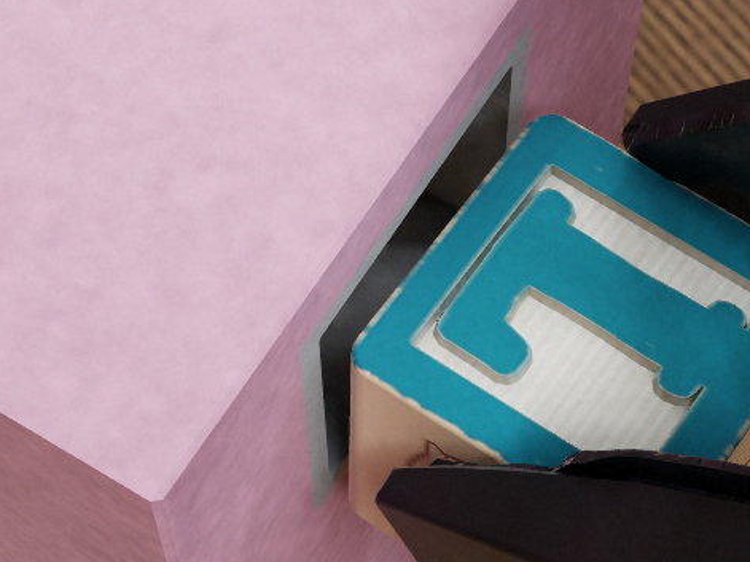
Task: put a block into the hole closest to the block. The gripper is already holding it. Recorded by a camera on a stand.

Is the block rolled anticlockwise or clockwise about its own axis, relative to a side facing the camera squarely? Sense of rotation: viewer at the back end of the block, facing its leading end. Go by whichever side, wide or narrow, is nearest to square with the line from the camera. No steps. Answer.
clockwise
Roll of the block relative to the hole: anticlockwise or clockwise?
clockwise
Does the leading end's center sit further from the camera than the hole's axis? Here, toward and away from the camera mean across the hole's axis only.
no
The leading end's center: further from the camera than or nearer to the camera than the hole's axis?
nearer
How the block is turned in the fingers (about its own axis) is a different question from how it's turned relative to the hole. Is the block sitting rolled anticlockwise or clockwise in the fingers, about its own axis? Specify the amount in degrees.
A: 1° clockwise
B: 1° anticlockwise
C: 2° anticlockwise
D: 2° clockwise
D
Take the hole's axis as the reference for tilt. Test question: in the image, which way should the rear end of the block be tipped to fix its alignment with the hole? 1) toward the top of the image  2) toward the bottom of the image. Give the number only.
1
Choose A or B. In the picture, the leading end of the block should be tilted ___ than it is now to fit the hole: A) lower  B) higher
A
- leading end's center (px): (436, 310)
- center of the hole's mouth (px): (417, 280)
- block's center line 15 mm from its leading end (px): (577, 398)
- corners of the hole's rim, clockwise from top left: (512, 63), (499, 232), (329, 480), (318, 339)
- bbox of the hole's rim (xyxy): [318, 63, 512, 480]
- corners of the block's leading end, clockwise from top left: (542, 103), (516, 273), (338, 501), (340, 355)
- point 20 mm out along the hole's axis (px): (609, 386)
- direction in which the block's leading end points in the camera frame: [-0.81, -0.52, 0.26]
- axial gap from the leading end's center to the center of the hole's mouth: 4 mm
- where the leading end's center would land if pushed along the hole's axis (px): (402, 291)
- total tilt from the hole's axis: 3°
